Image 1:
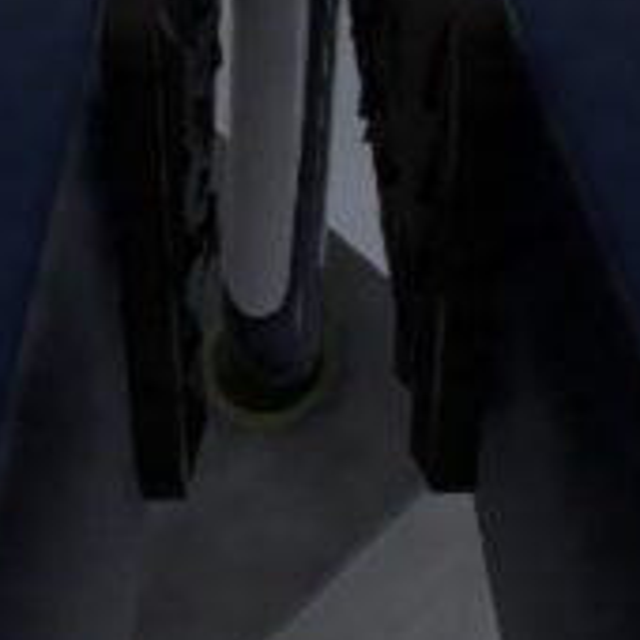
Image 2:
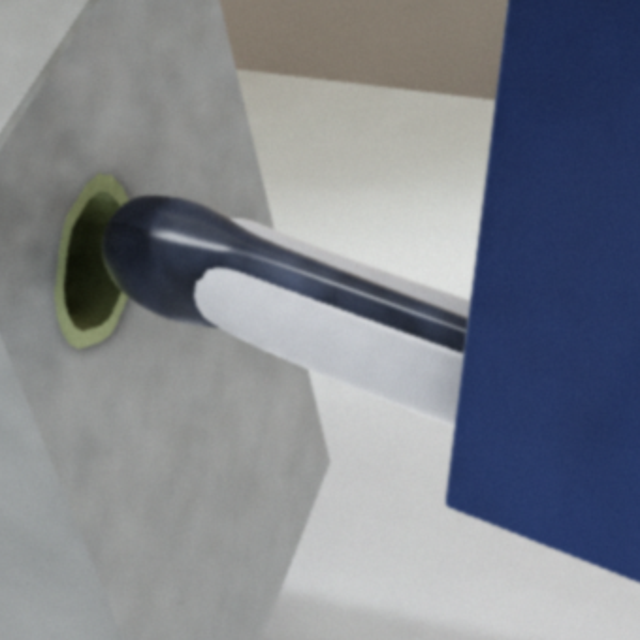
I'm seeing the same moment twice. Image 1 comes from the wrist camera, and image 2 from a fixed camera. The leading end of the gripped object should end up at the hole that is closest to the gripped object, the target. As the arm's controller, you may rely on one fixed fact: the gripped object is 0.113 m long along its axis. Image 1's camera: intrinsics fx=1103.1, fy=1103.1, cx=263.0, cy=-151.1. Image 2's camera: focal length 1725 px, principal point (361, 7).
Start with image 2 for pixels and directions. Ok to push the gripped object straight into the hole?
No. Tilt the gripped object's tail end 7° up in the image and 13° away from the camera, pivoting on its leading end. Move the gripped object 0.2 cm down in the image and 0.2 cm away from the camera. Then guide it straight in.
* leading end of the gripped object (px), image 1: (274, 352)
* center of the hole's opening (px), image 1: (267, 356)
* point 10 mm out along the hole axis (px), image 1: (241, 290)
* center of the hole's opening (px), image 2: (97, 261)
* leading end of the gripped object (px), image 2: (128, 243)
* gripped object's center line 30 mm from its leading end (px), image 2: (419, 337)
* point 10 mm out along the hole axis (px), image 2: (200, 277)
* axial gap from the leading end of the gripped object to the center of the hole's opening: 0.4 cm
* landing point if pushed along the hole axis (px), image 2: (90, 237)
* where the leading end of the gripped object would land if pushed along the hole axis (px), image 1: (283, 376)
